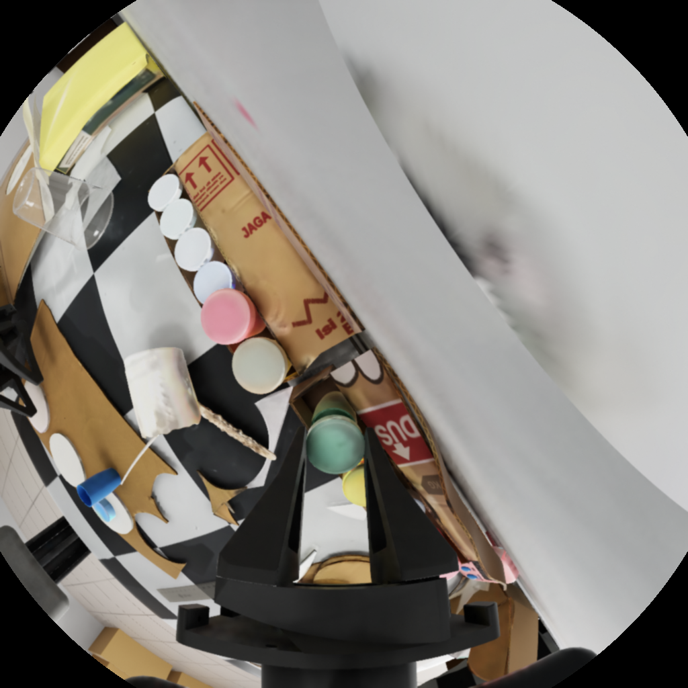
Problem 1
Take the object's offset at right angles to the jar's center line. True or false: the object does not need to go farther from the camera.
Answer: True
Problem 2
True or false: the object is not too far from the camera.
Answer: False
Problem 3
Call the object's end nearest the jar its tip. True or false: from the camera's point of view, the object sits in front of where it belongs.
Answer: False
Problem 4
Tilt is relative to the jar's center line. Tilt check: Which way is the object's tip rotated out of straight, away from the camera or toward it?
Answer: The tip is rotated 5° away from the camera.
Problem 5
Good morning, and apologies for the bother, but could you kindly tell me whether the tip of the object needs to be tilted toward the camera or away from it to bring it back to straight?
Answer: Toward
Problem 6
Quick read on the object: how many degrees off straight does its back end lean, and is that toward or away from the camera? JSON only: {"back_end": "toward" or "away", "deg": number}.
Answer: {"back_end": "toward", "deg": 5}
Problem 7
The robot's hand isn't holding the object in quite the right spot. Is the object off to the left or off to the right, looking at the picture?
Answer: It's off to the right.
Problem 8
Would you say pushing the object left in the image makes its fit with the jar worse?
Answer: No
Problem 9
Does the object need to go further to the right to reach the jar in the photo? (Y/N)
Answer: N
